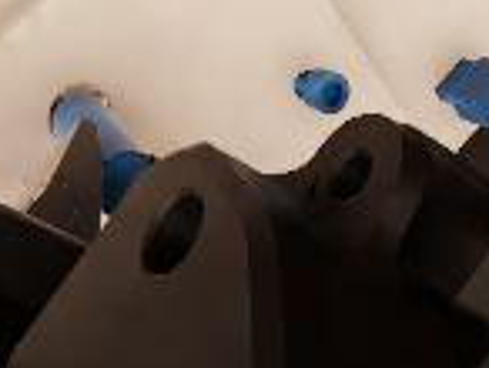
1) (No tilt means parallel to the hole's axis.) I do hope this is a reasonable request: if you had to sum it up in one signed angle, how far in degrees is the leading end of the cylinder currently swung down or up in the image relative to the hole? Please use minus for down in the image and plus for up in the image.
+3°

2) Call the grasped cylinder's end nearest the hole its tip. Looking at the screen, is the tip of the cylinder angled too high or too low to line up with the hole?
Too high

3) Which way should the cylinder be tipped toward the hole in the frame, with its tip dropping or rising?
dropping

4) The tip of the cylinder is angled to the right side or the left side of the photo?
It is angled to the right side.

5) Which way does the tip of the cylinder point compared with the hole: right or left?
Right

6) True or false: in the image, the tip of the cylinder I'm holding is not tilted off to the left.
True
